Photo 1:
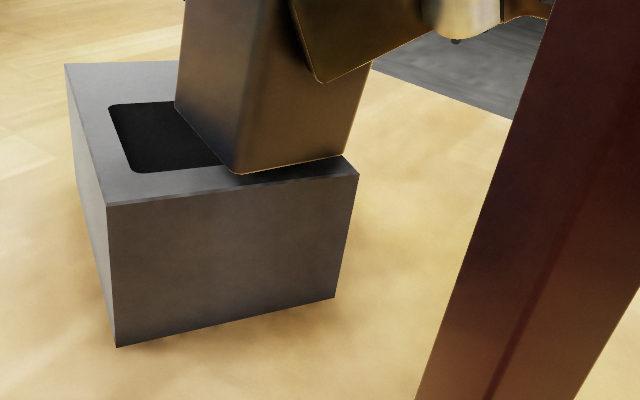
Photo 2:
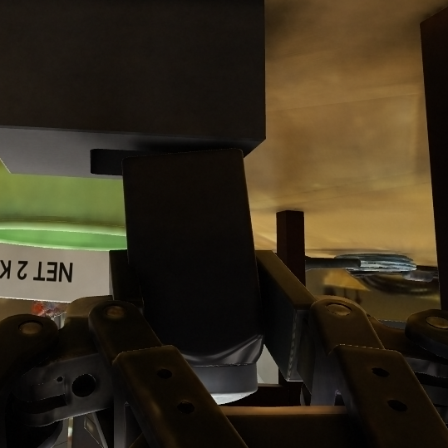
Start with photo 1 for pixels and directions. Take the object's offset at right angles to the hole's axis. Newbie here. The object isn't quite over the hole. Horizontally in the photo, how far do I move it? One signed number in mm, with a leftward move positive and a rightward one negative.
+18.3 mm
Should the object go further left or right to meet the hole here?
left
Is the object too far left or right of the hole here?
right
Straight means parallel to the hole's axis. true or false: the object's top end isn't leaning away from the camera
true
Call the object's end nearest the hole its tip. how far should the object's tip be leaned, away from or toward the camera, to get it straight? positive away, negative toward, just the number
-3°
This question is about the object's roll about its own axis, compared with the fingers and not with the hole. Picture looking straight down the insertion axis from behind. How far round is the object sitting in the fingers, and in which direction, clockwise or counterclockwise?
11° counterclockwise
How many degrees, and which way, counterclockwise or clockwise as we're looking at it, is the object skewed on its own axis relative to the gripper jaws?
11 degrees counterclockwise
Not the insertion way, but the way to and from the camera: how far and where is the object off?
4.7 mm too close to the camera
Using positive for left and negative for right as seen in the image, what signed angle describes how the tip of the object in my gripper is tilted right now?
5°
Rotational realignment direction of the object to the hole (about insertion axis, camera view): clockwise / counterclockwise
clockwise
